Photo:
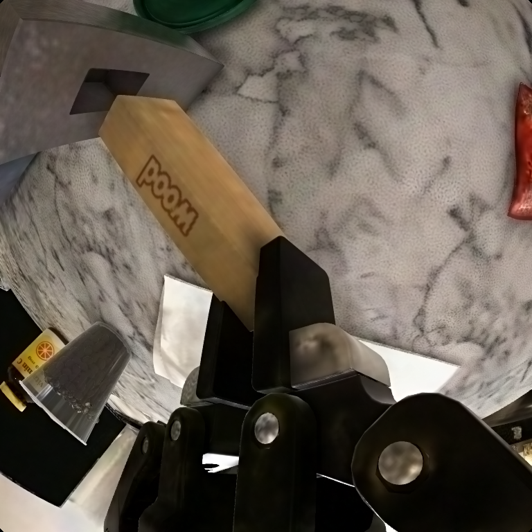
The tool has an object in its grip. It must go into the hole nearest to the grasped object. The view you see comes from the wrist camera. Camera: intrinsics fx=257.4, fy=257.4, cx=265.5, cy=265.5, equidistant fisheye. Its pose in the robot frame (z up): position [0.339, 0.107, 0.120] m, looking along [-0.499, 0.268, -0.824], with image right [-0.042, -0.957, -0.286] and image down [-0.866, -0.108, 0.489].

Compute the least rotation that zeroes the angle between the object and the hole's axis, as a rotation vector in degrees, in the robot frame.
[4, -5, 0]
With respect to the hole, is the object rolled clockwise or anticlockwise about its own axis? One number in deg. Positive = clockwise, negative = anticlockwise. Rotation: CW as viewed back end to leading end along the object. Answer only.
-1
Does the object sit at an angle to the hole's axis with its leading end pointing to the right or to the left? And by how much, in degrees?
right, 4 deg
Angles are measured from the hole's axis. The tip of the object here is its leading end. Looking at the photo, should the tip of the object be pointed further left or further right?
It should be pointed further left.
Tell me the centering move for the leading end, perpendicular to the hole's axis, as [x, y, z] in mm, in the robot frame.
[0.2, -0.2, 2.9]
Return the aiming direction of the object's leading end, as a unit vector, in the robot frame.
[0.76, 0.64, -0.11]
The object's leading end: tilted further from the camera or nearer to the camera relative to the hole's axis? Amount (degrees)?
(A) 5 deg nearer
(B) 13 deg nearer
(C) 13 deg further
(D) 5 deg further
D
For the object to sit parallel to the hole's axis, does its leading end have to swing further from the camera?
no
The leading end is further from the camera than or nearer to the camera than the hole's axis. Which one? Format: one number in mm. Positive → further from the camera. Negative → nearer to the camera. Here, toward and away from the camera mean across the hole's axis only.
2.6
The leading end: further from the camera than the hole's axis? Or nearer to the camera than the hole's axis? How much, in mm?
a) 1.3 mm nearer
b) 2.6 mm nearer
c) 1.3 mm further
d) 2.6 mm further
d
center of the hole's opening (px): [111, 91]
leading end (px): [137, 114]
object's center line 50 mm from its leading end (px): [228, 232]
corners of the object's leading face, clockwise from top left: [117, 93], [174, 99], [153, 130], [97, 133]
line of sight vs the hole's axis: 50 deg
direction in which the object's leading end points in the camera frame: [-0.61, -0.78, -0.11]
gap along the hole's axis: 13.8 mm
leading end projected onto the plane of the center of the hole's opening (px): [116, 91]
